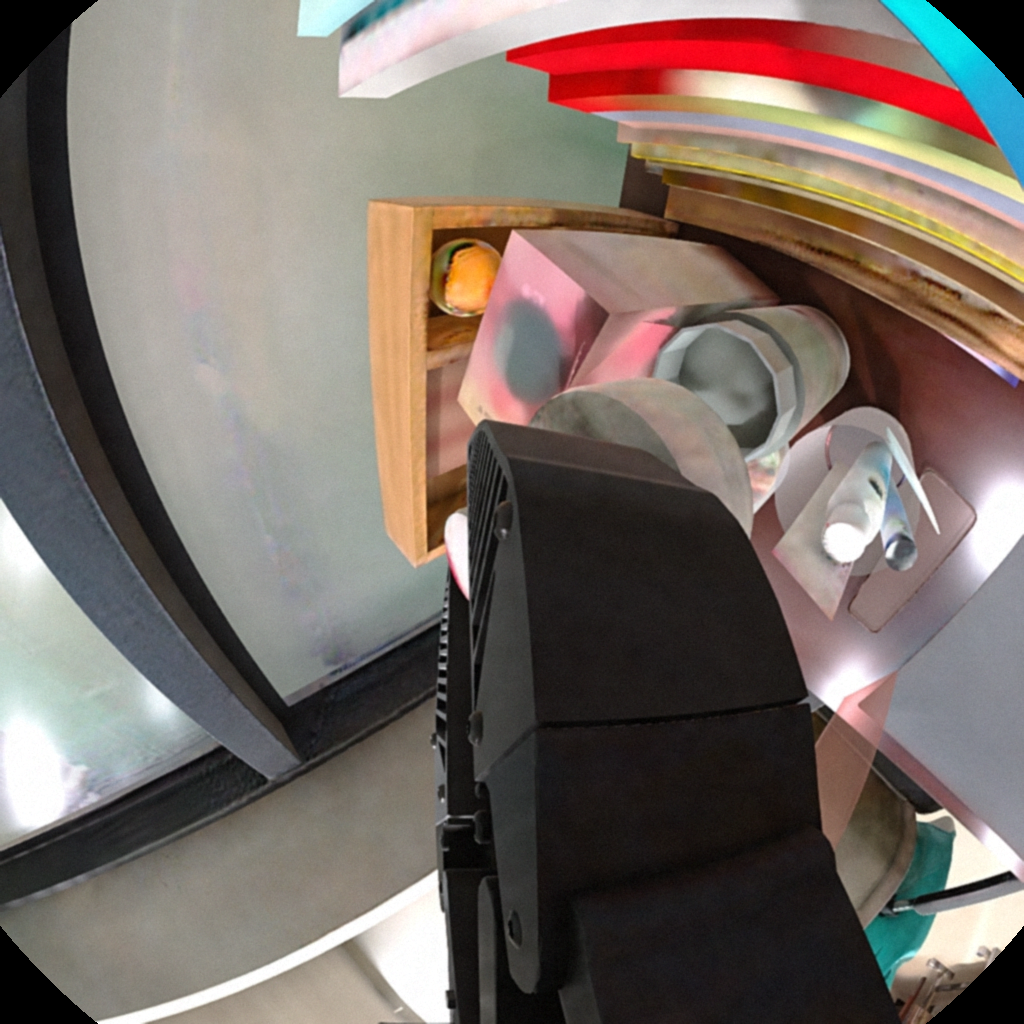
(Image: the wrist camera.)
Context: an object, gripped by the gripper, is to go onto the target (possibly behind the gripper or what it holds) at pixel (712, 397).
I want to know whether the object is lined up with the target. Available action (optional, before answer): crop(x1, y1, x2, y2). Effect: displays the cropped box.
crop(460, 220, 1020, 780)
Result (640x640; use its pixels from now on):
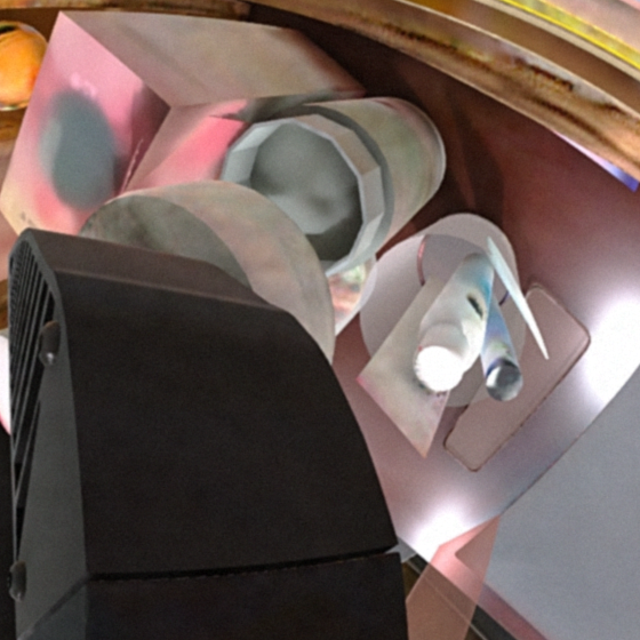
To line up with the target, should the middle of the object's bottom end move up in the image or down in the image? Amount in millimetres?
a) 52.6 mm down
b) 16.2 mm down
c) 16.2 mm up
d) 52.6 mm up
c
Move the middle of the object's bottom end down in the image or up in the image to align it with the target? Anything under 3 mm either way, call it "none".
up
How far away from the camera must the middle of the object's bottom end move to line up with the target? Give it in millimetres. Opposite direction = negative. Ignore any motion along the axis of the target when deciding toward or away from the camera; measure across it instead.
+2.4
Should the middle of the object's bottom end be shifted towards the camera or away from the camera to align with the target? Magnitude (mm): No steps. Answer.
away, 2.4 mm
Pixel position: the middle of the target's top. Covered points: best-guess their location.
(288, 203)
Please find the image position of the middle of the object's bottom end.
(216, 313)
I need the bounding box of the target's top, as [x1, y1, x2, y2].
[218, 118, 367, 282]
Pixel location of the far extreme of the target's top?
(231, 238)
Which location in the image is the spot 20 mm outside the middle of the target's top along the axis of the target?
(258, 217)
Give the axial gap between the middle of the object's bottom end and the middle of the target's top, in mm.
60.6 mm
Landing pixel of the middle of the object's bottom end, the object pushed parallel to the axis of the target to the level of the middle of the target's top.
(318, 244)
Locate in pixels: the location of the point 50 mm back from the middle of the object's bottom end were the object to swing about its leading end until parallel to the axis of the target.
(51, 418)
